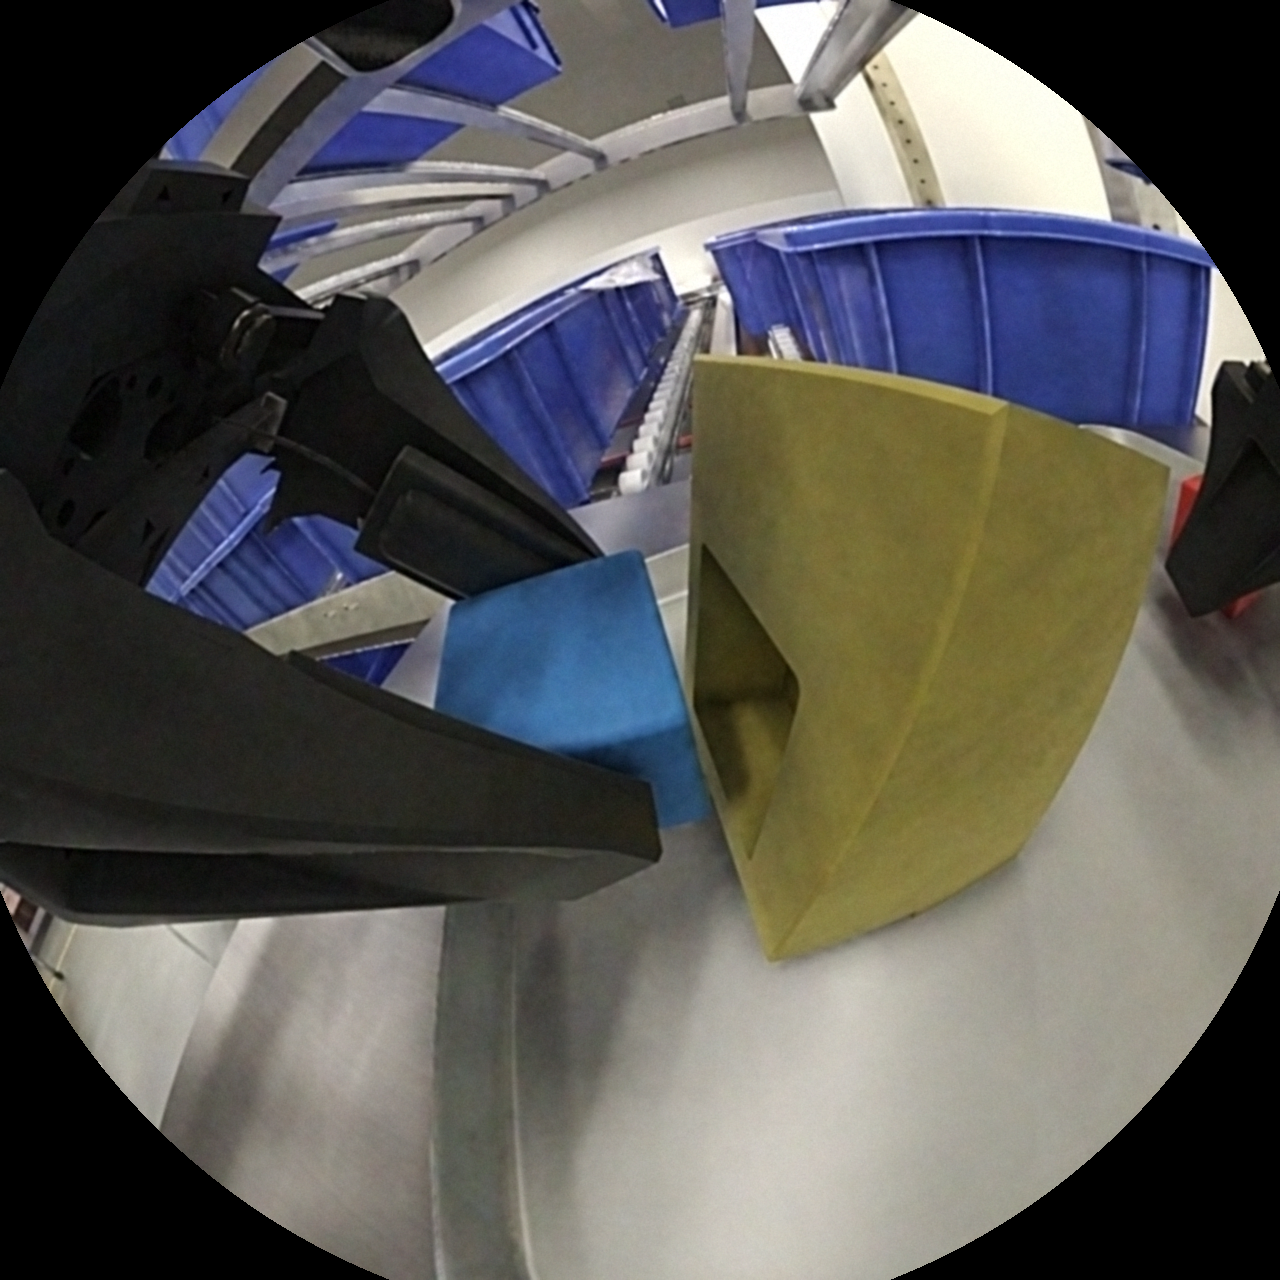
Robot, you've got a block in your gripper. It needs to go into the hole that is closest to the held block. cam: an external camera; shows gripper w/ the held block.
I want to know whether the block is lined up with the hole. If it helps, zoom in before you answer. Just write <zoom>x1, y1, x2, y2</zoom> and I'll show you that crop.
<zoom>400, 410, 940, 950</zoom>
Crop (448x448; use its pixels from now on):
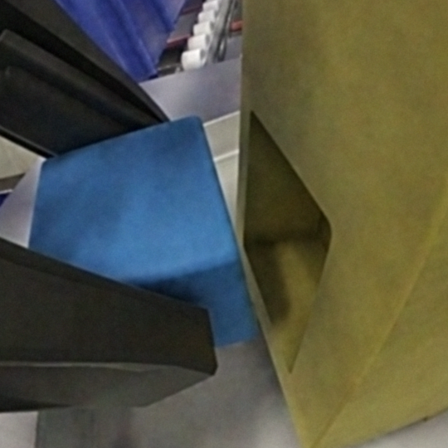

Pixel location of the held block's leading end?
(231, 228)

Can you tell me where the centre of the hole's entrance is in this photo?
(272, 239)

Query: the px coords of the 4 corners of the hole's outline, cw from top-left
(250, 107), (333, 228), (290, 377), (242, 244)

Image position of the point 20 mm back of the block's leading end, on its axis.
(140, 252)

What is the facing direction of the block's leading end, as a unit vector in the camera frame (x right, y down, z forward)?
[0.96, -0.26, -0.04]

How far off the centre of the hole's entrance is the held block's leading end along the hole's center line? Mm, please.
7.6 mm

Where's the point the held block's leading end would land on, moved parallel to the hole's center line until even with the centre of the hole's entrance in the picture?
(266, 223)

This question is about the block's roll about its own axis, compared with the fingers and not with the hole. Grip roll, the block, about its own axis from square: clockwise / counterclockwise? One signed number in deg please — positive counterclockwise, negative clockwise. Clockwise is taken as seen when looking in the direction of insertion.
-1

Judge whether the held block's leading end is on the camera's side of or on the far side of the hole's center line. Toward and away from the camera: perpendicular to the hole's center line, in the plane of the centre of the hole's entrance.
far side

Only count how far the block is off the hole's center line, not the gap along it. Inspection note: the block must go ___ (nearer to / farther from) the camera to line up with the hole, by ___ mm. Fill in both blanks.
Nearer to, 3.1 mm

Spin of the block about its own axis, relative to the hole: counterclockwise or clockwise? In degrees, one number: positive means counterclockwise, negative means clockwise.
-11

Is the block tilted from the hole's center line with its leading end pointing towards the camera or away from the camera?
towards

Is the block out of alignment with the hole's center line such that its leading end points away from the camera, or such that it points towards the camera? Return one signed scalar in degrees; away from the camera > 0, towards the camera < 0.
-10

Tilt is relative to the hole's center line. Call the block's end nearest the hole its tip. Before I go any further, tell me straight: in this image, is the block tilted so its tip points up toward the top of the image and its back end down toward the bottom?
Yes

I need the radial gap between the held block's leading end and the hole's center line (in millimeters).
4.6
